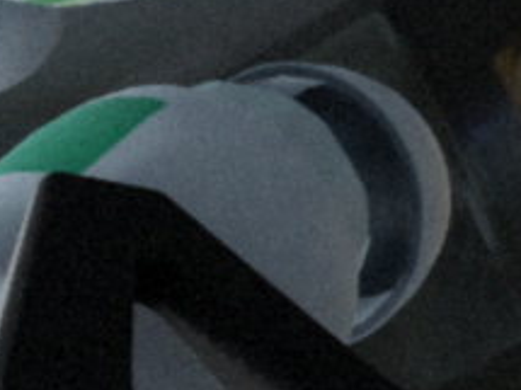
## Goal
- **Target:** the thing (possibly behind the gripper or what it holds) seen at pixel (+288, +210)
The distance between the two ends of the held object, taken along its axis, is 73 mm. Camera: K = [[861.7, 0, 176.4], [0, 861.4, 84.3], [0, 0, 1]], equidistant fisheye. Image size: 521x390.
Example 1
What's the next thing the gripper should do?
Swing the held object's back end 13 deg up in the image and 5 deg away from the camera, pivoting on its leading end. Shift the held object 2.3 mm down in the image and 1.4 mm toward the camera. Then push it straight in.
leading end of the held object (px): (239, 212)
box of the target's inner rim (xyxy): [180, 75, 413, 337]
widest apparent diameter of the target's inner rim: 263 px
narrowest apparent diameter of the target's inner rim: 224 px
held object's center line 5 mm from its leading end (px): (226, 223)
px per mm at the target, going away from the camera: 4.7
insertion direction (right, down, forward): [0.60, -0.04, 0.80]
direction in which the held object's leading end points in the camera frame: [0.46, -0.23, 0.86]
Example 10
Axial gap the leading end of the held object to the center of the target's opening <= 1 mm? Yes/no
no
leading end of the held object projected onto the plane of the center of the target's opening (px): (278, 200)
